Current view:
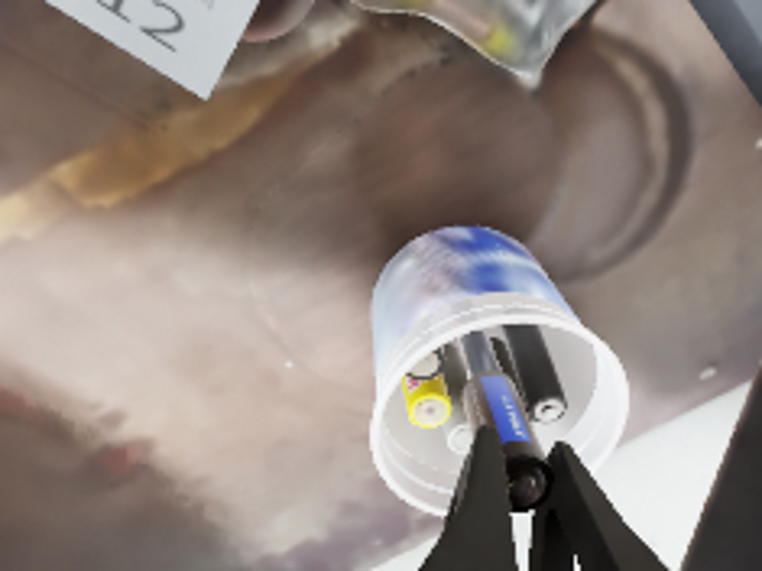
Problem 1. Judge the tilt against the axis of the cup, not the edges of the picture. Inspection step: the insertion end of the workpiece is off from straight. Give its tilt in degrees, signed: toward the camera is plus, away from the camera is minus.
-15.8°

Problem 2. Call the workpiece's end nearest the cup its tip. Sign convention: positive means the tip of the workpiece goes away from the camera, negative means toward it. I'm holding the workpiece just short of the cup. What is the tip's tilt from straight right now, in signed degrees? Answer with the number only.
15.8

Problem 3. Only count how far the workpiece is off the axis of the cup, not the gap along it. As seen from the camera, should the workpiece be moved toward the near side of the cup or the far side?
far
